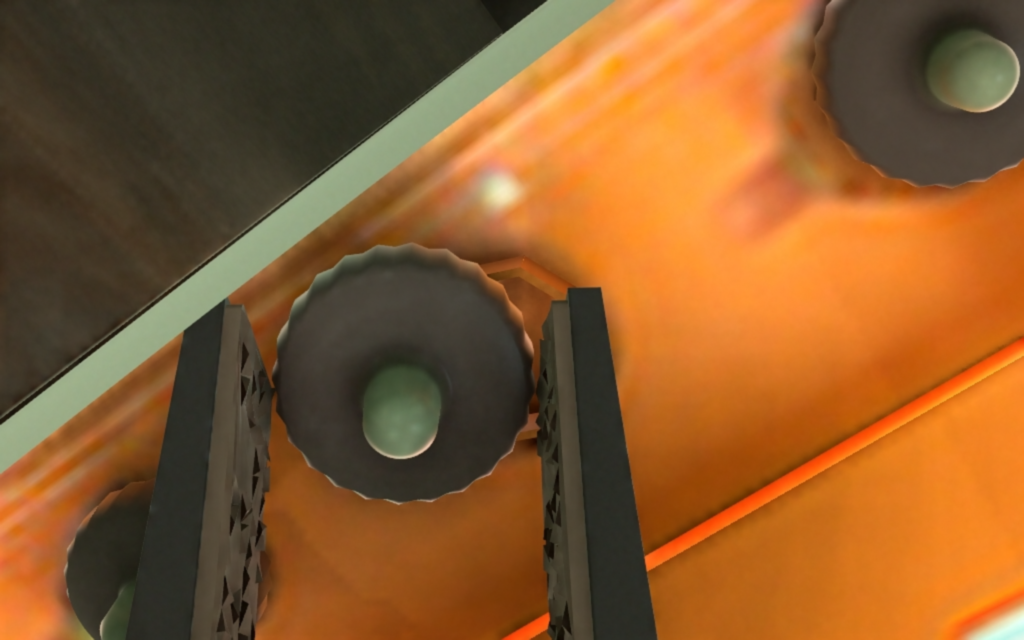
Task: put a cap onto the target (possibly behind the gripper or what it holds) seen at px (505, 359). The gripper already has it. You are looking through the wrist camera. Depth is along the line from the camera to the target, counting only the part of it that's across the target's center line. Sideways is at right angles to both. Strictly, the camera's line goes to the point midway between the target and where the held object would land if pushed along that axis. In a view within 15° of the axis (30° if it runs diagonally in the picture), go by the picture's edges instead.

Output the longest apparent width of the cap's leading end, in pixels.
256 px
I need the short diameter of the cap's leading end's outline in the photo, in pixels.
239 px
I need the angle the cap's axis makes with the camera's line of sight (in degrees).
19 deg
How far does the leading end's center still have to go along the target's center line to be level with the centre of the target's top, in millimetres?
19.0 mm
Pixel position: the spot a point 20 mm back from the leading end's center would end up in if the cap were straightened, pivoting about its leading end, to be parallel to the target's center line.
(375, 423)
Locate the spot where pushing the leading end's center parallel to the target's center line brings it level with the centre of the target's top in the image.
(429, 320)
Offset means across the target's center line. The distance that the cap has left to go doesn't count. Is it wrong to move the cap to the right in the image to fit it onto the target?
No
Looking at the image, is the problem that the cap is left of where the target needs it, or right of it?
It's left of it.
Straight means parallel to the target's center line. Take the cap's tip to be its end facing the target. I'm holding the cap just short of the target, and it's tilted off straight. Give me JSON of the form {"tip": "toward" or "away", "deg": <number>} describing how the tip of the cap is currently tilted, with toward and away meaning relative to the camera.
{"tip": "away", "deg": 5}
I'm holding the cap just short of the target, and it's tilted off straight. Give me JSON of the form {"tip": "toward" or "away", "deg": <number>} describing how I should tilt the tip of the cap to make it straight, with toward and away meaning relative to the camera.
{"tip": "toward", "deg": 5}
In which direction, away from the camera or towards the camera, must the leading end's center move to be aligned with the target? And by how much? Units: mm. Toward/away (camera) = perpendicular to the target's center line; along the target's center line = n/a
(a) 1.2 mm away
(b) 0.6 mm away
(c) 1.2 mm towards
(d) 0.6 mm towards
a
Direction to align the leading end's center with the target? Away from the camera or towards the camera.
away
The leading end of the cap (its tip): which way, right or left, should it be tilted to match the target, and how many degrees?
Right, 8°
